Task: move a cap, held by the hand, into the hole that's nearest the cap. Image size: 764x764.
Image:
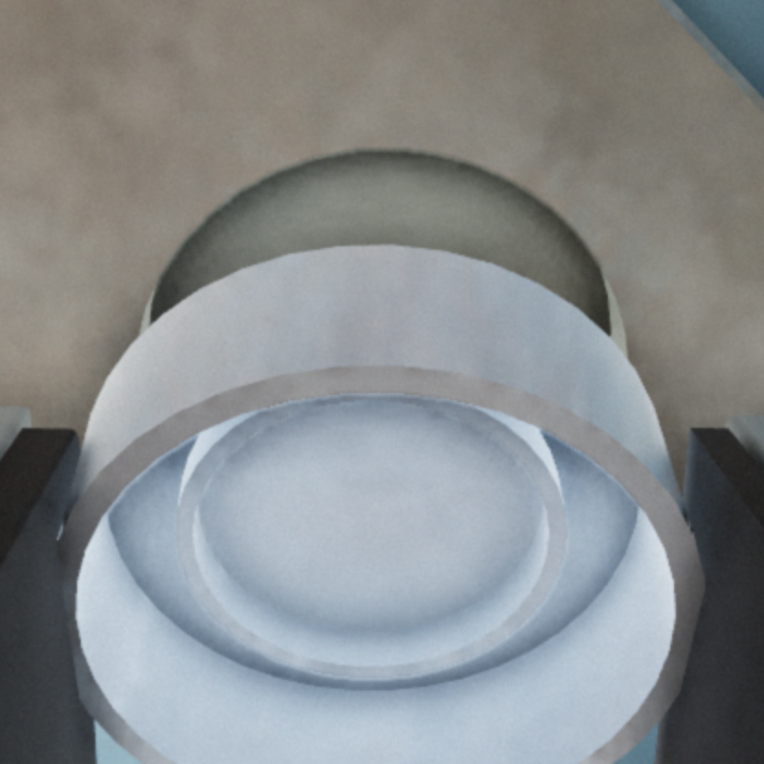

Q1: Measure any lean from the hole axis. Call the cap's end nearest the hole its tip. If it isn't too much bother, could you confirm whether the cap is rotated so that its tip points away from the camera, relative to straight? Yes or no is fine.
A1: No

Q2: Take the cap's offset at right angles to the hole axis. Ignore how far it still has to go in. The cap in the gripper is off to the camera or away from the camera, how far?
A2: To the camera, 2.3 mm.

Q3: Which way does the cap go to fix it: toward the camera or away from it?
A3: Away from the camera, 2.3 mm.

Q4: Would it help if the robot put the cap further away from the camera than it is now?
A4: Yes

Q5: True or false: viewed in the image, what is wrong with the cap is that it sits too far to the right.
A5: False

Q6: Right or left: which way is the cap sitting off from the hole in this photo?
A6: left
